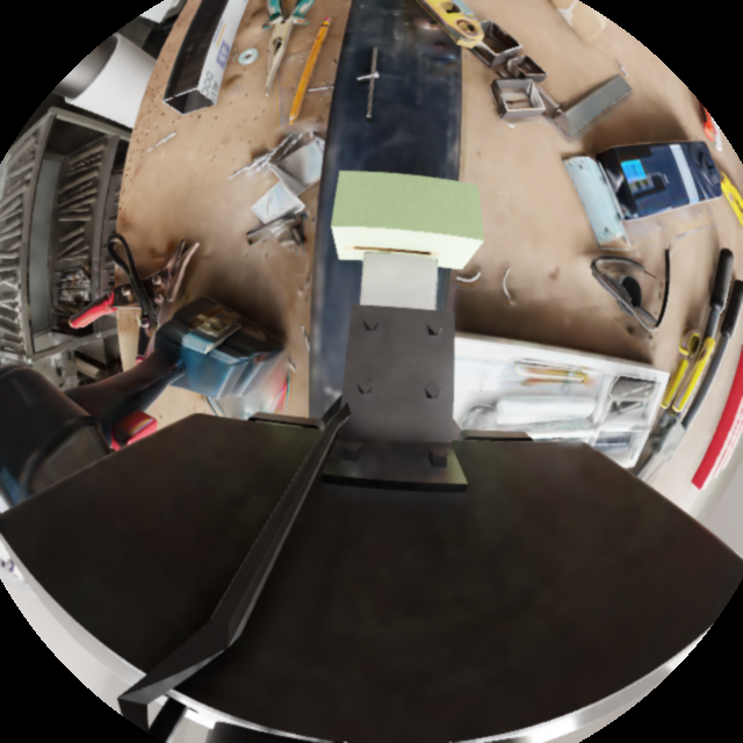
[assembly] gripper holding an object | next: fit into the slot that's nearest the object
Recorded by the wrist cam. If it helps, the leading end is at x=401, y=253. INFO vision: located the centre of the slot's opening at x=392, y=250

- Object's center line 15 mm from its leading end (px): x=399, y=280
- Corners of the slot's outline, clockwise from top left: x=353, y=246, x=431, y=252, x=430, y=255, x=353, y=249
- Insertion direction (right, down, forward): [0.07, -1.00, 0.06]
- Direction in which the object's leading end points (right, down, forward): [0.06, -0.99, -0.11]
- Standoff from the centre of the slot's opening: 1.1 mm
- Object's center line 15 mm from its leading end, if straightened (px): x=400, y=278

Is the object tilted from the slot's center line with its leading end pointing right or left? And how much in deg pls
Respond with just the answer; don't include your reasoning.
0 degrees

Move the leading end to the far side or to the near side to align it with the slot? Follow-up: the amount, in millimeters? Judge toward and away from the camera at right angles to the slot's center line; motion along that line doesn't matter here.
1.8 mm to the near side

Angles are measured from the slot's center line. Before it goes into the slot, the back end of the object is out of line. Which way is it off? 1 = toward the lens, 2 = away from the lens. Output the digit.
2

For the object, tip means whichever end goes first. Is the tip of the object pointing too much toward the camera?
Yes

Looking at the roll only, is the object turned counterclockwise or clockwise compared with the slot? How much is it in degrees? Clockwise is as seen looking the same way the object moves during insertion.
3 degrees counterclockwise

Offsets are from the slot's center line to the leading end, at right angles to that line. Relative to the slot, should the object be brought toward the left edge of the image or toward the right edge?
It should be brought toward the left edge.
